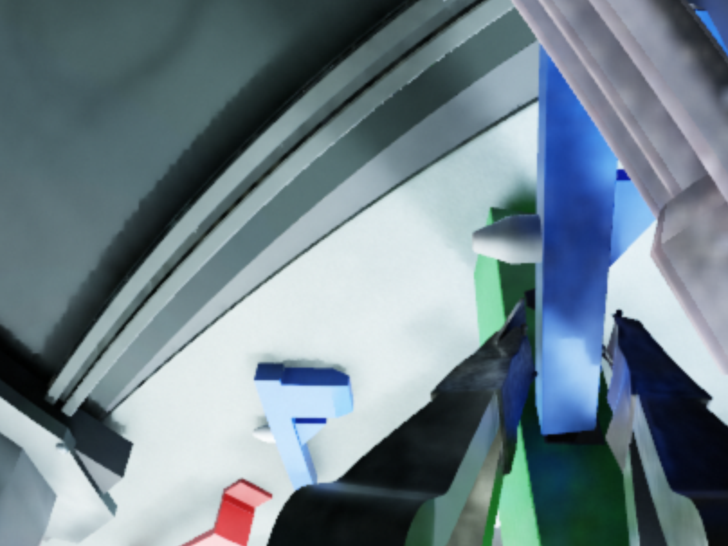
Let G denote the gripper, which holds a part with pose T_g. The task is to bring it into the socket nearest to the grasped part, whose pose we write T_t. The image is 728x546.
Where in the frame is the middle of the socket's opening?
[570, 422]
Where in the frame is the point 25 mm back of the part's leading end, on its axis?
[567, 343]
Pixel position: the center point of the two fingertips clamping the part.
[568, 335]
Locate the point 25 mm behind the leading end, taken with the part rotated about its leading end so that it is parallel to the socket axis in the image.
[593, 352]
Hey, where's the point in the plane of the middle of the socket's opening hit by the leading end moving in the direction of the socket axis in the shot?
[560, 427]
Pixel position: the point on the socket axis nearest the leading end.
[575, 411]
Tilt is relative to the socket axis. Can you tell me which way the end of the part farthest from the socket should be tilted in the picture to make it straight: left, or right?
Right
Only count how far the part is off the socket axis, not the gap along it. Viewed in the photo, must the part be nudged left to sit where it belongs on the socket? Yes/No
No
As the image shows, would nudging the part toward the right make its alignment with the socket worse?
No
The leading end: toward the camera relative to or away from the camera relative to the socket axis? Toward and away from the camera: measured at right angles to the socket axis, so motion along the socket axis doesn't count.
Toward
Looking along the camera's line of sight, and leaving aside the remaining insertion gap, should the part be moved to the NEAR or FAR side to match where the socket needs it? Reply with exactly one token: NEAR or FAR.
FAR
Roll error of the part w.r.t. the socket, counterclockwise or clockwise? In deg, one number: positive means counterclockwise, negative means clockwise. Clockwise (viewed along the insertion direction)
-1.6
